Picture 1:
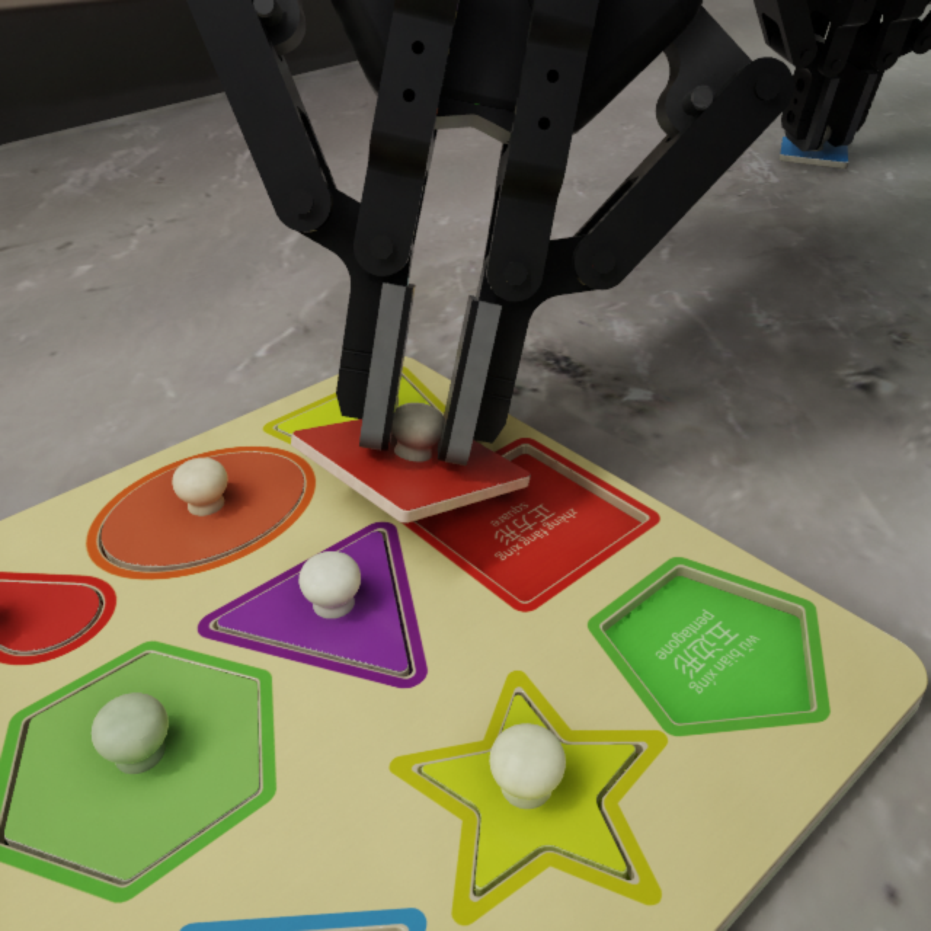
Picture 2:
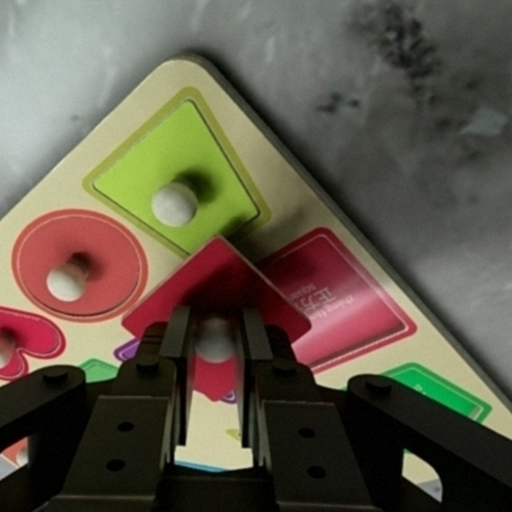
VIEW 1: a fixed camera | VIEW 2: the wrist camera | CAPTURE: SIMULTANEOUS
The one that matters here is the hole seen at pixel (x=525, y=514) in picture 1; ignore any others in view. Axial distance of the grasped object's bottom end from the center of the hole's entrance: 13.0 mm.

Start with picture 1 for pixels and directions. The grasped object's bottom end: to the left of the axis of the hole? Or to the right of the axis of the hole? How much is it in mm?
left, 27.9 mm

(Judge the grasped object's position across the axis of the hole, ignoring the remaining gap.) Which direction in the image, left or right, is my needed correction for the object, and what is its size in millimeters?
Right, 27.9 mm

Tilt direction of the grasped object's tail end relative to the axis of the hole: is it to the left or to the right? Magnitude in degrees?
right, 12°

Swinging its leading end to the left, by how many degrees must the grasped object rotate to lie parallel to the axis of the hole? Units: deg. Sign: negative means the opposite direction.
-12

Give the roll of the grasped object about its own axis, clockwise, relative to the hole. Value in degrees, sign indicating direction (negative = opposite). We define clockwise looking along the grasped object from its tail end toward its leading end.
-2

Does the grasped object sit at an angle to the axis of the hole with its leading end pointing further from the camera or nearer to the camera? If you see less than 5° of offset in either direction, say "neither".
nearer

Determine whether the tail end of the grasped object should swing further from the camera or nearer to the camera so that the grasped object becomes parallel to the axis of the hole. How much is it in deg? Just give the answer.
nearer, 12°

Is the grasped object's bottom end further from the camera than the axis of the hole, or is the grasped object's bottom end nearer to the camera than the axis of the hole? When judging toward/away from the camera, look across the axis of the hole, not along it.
further
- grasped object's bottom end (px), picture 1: [410, 465]
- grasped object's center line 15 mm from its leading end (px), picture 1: [421, 408]
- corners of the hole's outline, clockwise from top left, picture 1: [402, 511], [525, 442], [650, 517], [524, 604]
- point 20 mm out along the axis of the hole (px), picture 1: [527, 449]
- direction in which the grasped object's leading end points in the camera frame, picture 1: [-0.19, 0.89, 0.42]
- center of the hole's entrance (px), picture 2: [309, 311]
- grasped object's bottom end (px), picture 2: [215, 319]
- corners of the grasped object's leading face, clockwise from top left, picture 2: [119, 317], [217, 230], [312, 321], [214, 397]
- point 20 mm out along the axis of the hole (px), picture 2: [304, 358]
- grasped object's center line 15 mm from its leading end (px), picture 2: [215, 348]
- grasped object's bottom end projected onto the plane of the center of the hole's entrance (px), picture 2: [224, 291]
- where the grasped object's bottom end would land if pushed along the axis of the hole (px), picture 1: [413, 506]

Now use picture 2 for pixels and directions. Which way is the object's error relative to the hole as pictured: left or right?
Left

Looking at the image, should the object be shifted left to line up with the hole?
No
